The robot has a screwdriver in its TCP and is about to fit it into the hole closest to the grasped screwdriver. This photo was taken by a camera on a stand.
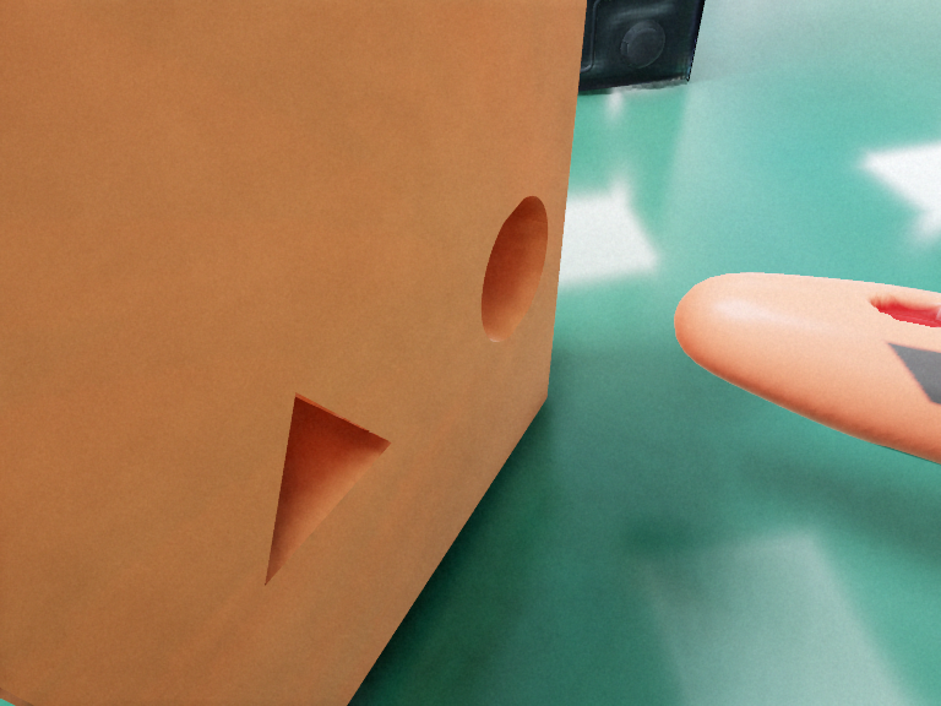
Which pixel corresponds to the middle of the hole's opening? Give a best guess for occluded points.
[517, 271]
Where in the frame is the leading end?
[676, 310]
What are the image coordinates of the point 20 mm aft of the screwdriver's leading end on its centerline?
[801, 342]
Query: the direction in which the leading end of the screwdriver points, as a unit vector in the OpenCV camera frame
[-0.86, -0.30, 0.40]
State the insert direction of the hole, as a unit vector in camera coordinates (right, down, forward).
[-0.86, -0.31, 0.40]
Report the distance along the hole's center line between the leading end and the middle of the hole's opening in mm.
28 mm
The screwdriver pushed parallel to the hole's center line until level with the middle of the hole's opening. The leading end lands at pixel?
[535, 272]
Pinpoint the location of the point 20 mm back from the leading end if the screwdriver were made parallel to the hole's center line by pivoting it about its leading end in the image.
[800, 343]
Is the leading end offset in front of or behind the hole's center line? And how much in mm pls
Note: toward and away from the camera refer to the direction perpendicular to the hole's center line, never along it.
10 mm behind
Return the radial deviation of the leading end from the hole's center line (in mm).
10
